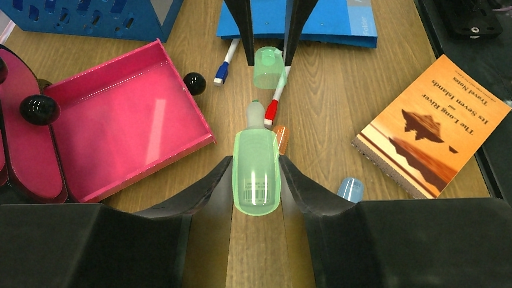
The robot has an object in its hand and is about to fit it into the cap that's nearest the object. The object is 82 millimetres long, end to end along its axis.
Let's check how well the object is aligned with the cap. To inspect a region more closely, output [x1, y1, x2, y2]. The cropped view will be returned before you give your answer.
[200, 50, 310, 160]
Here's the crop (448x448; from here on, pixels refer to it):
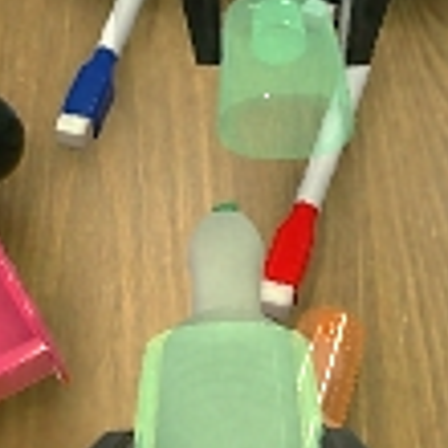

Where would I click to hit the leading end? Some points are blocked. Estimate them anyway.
(225, 202)

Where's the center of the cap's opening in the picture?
(286, 128)

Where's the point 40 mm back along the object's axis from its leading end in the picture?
(227, 387)

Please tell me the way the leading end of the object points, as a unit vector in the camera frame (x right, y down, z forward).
[-0.01, -0.79, 0.61]

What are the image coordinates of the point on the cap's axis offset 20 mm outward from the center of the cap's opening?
(292, 205)

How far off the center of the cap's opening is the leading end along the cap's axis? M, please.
0.0176 m

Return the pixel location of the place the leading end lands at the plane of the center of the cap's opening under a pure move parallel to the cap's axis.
(223, 135)

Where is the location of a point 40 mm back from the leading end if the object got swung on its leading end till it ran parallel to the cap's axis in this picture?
(229, 391)

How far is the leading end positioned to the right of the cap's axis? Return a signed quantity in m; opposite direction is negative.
-0.0114
